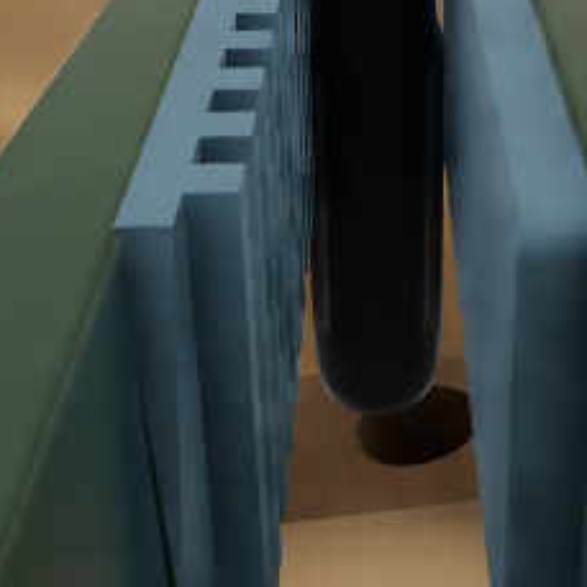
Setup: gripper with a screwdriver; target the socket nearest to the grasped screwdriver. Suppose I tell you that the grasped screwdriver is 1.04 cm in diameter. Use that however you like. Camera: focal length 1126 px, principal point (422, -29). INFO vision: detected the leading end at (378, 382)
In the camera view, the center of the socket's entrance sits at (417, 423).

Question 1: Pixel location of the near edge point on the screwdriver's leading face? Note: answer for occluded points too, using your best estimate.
(384, 424)

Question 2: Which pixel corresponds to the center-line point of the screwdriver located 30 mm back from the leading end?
(372, 54)

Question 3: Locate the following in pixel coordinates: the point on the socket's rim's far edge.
(410, 388)

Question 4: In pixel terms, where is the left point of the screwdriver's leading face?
(321, 389)

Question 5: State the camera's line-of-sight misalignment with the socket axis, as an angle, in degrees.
56°

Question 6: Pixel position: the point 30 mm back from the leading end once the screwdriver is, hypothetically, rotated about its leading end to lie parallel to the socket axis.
(309, 37)

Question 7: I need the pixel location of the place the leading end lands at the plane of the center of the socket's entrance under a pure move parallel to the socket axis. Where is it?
(393, 459)

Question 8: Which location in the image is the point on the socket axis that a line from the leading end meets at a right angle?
(403, 349)

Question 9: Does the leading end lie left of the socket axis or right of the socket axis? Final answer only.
left

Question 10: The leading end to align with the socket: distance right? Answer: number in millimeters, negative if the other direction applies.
2.6

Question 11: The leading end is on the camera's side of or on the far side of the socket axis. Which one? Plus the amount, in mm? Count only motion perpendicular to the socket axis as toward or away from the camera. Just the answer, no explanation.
camera's side, 4.0 mm

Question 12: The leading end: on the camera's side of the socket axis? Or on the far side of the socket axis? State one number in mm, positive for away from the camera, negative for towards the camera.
-4.0

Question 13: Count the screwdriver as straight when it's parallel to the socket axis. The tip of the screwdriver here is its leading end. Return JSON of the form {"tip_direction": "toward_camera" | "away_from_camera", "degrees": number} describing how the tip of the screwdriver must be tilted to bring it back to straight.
{"tip_direction": "toward_camera", "degrees": 10}

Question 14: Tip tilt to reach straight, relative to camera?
10° toward the camera.

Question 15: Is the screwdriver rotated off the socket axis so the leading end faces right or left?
left

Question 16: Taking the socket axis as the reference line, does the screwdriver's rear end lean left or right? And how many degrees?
right, 8°
